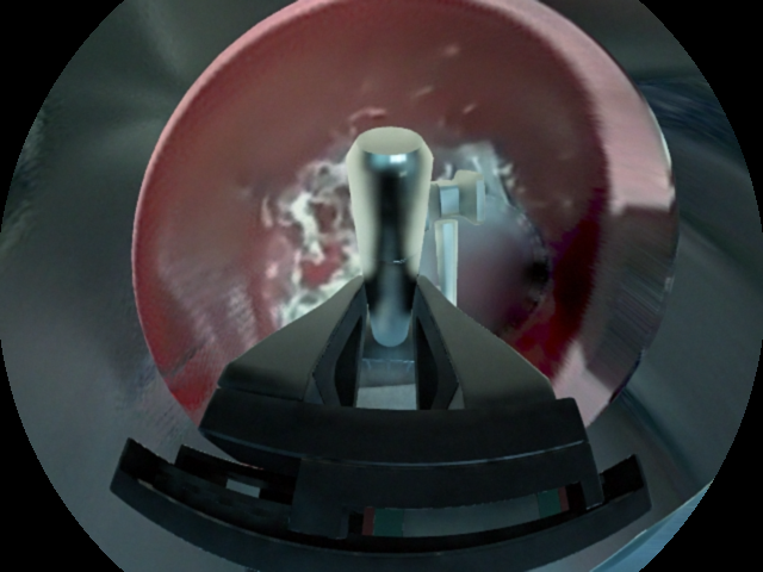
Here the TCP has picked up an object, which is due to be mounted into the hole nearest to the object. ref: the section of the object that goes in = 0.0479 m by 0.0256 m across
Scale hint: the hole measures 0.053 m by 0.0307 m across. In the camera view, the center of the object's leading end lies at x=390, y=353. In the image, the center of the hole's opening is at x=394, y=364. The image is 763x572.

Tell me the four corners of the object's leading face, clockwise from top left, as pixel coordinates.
x=355, y=332, x=427, y=337, x=426, y=373, x=351, y=368
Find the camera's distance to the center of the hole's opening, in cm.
19.0 cm
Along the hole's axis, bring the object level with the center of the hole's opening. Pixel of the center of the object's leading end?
x=389, y=364
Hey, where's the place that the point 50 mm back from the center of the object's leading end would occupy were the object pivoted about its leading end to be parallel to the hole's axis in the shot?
x=392, y=314
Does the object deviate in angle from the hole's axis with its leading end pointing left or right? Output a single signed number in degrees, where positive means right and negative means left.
1
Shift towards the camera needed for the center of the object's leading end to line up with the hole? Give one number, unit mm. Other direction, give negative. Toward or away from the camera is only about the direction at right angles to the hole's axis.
0
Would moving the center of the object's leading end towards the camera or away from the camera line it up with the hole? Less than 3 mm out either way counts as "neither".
neither
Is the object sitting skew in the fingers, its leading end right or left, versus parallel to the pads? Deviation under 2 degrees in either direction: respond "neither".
neither
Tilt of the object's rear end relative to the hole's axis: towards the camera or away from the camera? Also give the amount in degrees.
Towards, 4 degrees
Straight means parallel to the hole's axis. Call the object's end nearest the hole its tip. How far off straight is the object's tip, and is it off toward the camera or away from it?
4°, away from the camera
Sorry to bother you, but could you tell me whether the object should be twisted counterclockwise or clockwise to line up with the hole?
Counterclockwise
